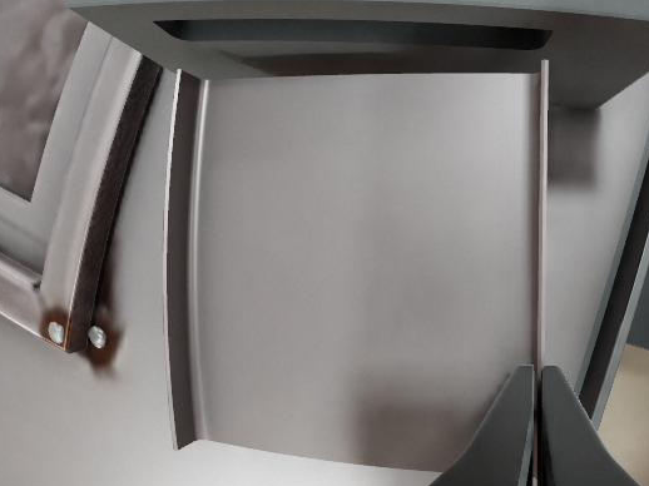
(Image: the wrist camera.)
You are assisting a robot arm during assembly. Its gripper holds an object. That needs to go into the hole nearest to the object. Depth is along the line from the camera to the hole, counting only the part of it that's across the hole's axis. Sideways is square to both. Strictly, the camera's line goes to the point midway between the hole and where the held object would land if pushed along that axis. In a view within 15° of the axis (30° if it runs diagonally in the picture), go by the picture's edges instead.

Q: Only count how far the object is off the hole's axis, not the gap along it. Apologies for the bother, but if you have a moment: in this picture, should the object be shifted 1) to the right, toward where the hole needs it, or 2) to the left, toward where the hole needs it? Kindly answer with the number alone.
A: 2

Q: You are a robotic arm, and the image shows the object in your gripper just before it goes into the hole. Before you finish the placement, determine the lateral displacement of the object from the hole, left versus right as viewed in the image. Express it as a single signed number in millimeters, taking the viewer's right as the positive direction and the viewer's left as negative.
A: +1.6 mm
